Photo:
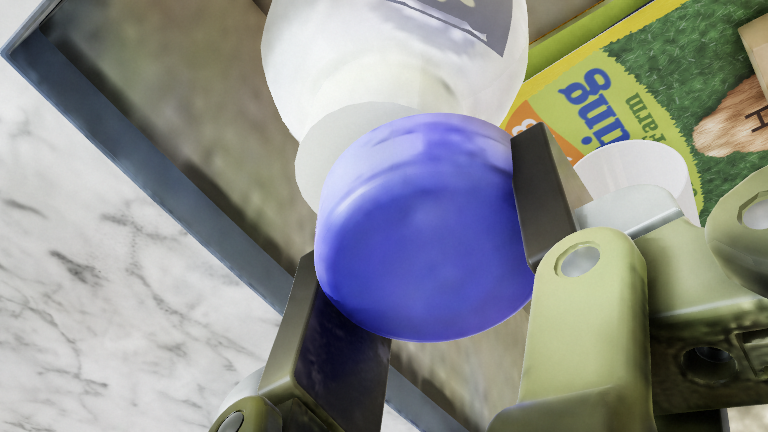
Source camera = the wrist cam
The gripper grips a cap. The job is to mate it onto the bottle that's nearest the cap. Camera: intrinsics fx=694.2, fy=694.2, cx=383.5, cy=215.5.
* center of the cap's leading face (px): (428, 206)
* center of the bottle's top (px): (380, 175)
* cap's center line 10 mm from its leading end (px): (433, 242)
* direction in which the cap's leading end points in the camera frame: [-0.02, -0.63, 0.78]
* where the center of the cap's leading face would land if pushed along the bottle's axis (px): (430, 147)

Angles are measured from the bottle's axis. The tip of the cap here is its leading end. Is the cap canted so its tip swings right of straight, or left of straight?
Left

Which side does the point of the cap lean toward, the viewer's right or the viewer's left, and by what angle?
The viewer's left, 5°

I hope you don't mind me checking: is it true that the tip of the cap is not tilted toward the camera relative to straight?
Yes

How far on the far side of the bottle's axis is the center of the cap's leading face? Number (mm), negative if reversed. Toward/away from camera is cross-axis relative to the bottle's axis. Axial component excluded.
-8.0

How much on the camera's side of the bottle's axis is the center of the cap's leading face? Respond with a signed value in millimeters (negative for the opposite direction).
+8.0
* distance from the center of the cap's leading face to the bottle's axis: 12.7 mm
